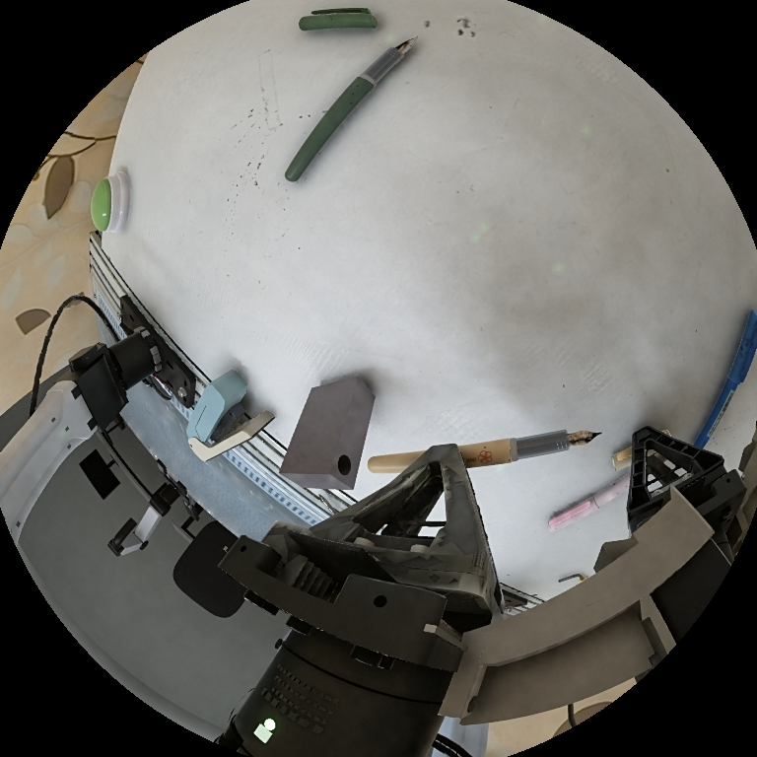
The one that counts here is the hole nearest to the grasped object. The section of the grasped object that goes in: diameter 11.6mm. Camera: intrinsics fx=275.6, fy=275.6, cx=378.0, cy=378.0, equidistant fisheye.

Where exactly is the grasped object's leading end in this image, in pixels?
[369, 465]
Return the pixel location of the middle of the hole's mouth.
[344, 465]
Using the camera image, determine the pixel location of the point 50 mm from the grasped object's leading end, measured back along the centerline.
[451, 458]
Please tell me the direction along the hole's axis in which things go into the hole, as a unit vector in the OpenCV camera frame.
[-0.85, 0.21, 0.48]
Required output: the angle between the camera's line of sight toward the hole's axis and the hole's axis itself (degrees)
52 deg
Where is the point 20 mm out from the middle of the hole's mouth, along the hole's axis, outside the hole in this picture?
[373, 463]
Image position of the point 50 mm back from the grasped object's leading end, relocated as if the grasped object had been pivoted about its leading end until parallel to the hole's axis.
[451, 458]
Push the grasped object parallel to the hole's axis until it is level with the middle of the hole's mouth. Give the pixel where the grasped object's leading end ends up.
[353, 465]
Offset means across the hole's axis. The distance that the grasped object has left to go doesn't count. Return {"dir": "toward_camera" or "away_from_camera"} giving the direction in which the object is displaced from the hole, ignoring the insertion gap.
{"dir": "away_from_camera"}
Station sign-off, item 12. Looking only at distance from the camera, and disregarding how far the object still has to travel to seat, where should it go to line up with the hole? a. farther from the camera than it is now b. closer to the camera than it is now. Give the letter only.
b
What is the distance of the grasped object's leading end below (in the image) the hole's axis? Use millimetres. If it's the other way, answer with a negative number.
+0.6
